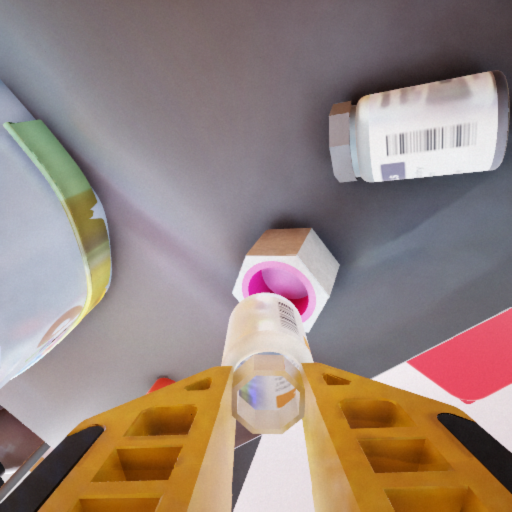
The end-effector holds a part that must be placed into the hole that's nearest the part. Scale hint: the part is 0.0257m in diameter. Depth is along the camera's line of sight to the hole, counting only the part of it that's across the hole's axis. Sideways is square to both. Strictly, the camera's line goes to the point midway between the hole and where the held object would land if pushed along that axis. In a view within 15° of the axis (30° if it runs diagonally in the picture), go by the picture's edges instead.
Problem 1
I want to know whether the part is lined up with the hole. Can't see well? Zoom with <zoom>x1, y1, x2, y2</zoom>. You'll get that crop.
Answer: <zoom>120, 130, 430, 440</zoom>
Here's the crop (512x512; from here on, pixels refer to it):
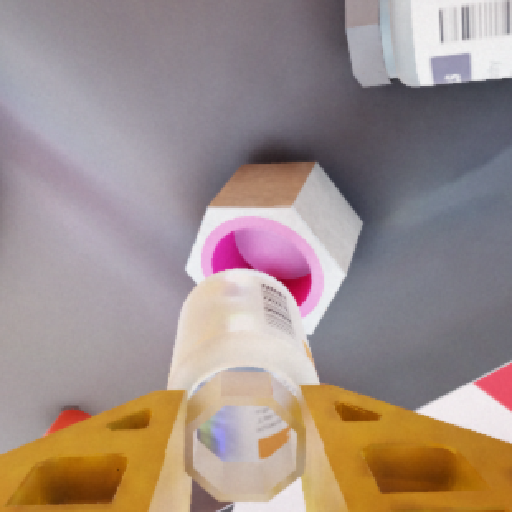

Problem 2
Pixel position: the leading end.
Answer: (239, 323)

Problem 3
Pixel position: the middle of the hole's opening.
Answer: (260, 272)

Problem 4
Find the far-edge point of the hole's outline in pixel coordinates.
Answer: (242, 307)

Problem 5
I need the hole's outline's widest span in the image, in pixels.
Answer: 105 px

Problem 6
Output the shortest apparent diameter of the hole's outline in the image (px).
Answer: 82 px

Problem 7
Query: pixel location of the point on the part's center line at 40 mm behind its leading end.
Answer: (245, 442)

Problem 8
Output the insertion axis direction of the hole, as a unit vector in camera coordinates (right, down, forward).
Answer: [0.34, -0.45, 0.82]

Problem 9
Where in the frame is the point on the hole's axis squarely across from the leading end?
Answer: (219, 348)

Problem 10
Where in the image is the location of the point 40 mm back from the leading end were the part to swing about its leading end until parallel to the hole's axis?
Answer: (157, 478)

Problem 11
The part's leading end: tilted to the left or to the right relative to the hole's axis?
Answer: Left

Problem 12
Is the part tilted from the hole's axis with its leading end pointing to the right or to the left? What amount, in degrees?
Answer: Left, 12.7°

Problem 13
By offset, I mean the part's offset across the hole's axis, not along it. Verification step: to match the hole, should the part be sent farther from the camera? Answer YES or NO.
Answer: YES

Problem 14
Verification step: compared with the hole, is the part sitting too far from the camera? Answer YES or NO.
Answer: NO

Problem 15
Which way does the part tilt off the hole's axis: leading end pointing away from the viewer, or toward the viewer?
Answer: Away

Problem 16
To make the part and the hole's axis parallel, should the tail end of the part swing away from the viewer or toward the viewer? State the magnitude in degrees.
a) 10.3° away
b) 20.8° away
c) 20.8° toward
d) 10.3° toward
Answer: b

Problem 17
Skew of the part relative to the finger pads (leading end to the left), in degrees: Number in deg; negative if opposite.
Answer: 0.1
